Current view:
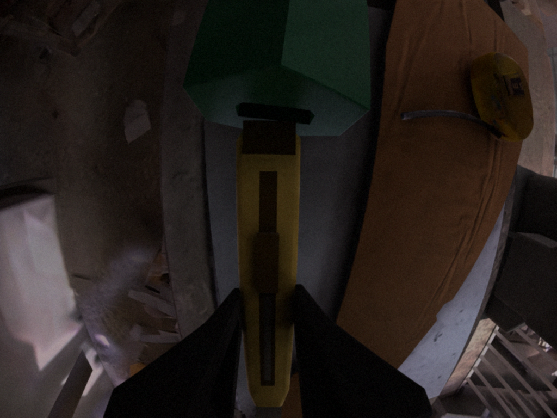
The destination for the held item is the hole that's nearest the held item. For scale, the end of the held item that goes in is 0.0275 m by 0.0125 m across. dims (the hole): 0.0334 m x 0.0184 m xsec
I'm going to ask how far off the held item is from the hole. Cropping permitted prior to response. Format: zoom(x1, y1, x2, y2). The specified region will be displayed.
zoom(120, 90, 400, 370)
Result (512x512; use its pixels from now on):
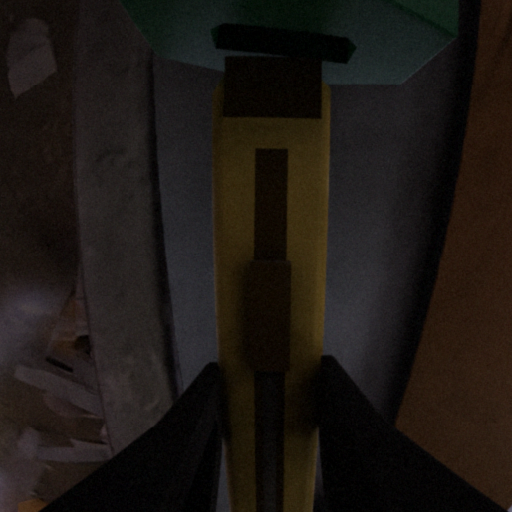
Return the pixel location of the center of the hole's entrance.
[282, 43]
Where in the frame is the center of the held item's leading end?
[273, 64]
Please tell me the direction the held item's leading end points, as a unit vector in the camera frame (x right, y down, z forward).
[0.01, -1.00, -0.04]
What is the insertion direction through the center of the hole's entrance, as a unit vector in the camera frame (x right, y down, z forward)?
[0.11, -0.99, -0.03]
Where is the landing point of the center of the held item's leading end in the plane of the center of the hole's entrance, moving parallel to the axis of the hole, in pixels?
[275, 48]
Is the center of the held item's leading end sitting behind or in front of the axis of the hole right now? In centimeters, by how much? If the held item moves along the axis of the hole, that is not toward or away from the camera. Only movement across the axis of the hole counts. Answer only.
0.44 cm behind
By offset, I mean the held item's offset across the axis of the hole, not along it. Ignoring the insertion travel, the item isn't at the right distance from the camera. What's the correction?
Bring it closer to the camera.
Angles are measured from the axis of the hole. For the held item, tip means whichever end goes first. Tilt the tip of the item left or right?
Right
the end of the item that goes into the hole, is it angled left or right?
left
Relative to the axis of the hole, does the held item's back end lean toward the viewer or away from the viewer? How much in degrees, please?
0 degrees
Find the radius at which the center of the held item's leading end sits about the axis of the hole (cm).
0.47
